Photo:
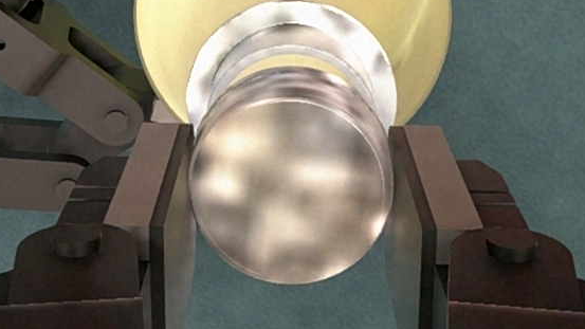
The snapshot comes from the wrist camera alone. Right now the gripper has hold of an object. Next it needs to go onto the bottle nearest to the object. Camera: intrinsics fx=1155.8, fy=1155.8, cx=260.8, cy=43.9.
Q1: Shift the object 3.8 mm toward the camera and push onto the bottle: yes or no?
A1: No. Tilt the object's back end 4° away from the camera, pivoting on its leading end. Then make that move, and guide it straight on.
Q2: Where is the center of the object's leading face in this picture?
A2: (291, 161)
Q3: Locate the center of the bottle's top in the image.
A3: (291, 127)
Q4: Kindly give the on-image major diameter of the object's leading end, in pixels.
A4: 198 px
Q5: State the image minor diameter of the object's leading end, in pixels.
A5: 188 px
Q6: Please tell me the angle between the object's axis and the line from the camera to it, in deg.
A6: 18°
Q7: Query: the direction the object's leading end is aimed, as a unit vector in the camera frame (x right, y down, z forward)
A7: [0.03, -0.21, 0.98]
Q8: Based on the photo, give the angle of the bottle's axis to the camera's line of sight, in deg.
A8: 20°
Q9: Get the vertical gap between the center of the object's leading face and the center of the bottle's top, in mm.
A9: 3.5 mm
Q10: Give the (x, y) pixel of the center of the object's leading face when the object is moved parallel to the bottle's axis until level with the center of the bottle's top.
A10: (290, 152)
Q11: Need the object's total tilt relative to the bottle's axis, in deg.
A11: 4°
